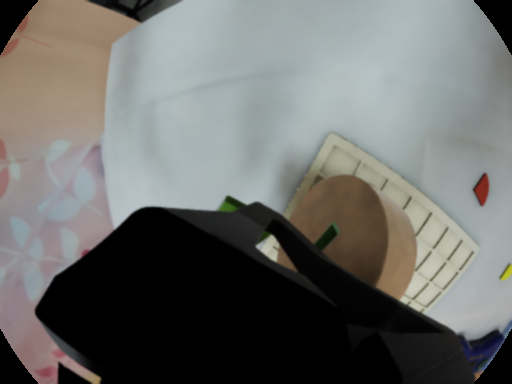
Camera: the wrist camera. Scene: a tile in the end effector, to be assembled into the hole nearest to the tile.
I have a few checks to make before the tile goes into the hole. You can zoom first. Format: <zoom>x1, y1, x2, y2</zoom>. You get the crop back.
<zoom>220, 190, 360, 330</zoom>
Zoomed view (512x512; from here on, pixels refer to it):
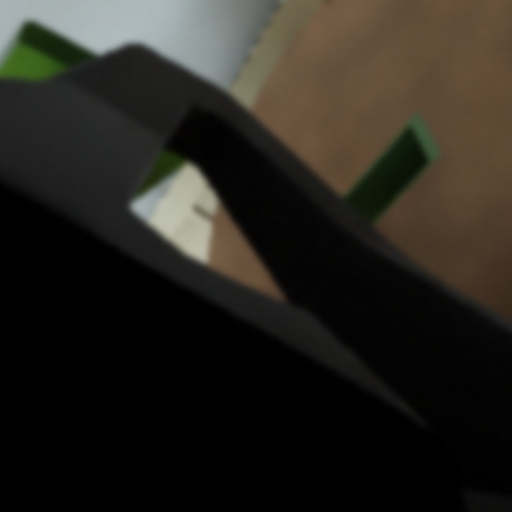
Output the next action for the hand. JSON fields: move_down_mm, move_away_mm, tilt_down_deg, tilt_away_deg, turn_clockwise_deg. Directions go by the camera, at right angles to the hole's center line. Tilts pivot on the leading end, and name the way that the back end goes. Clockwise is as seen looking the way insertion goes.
{"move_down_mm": -2.6, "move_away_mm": -0.4, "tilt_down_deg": 7, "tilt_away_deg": 1, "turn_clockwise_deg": -15}
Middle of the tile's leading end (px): [157, 174]
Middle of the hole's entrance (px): [357, 210]
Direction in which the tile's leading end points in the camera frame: [0.84, 0.45, 0.30]
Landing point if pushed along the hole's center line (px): [350, 227]
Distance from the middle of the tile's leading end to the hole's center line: 2.7 mm
